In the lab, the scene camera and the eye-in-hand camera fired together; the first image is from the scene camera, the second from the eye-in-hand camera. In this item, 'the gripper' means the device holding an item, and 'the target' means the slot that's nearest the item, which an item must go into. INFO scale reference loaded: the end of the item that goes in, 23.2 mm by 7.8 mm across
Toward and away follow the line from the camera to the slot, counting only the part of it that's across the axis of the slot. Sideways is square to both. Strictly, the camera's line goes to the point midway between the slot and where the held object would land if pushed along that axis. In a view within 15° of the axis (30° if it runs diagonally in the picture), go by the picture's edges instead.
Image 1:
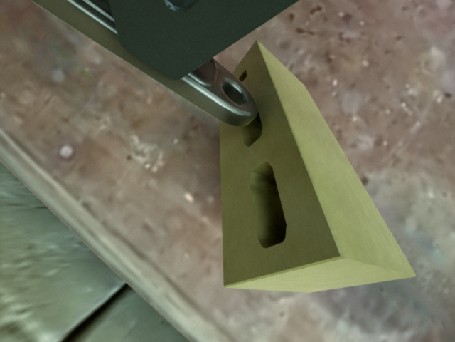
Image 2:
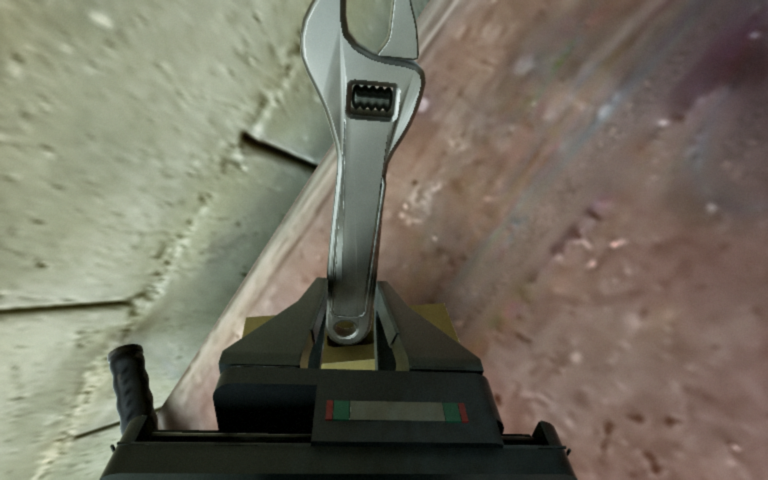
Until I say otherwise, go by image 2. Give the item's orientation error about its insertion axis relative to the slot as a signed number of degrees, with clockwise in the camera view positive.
5°
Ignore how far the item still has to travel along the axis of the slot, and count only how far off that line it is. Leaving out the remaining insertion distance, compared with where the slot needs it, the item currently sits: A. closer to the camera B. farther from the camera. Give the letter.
A
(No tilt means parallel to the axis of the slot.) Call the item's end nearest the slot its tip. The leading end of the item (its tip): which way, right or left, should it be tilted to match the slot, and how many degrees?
Right, 4°
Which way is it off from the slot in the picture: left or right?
Left
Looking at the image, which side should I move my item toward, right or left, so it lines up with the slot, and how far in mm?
Right, 3 mm
